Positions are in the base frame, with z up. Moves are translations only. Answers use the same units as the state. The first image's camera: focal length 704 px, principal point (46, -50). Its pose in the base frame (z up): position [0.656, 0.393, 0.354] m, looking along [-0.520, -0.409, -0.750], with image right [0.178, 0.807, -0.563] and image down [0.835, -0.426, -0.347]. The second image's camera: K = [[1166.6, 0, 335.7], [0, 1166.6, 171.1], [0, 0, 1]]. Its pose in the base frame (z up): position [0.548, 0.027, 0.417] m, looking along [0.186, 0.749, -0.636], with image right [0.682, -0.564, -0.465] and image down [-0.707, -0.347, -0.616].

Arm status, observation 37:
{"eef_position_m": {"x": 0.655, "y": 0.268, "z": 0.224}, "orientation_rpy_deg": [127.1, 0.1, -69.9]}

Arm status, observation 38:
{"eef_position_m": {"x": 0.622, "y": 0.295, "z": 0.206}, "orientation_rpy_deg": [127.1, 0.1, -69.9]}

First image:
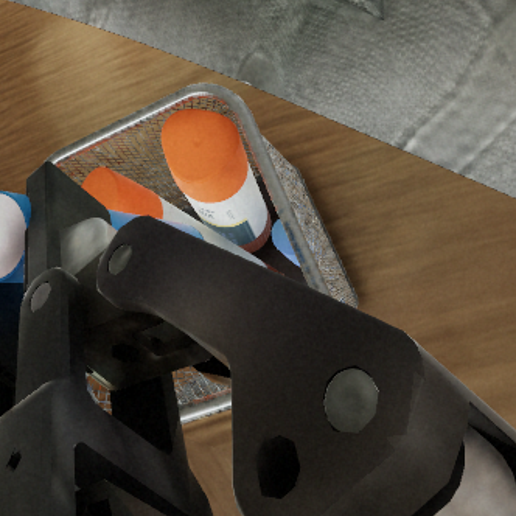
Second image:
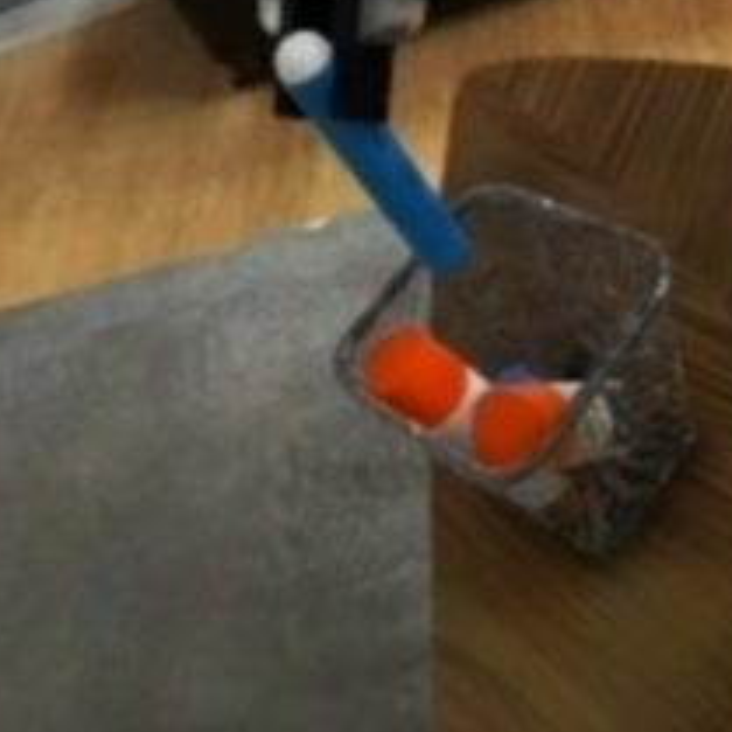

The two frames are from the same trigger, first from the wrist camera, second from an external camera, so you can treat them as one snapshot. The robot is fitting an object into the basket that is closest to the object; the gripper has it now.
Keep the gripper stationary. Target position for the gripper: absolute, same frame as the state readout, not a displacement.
{"x": 0.622, "y": 0.295, "z": 0.206}
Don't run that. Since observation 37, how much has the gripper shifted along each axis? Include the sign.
{"x": -0.033, "y": 0.027, "z": -0.018}
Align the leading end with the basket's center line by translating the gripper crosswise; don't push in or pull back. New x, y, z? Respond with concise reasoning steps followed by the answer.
Now at {"x": 0.622, "y": 0.295, "z": 0.206}
Move by {"x": -0.005, "y": -0.016, "z": 0.000}
x: 0.622 - 0.005 = 0.617
y: 0.295 - 0.016 = 0.279
z: 0.206 + 0.000 = 0.206
Answer: {"x": 0.617, "y": 0.279, "z": 0.206}
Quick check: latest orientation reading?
[127.1, 0.1, -69.9]
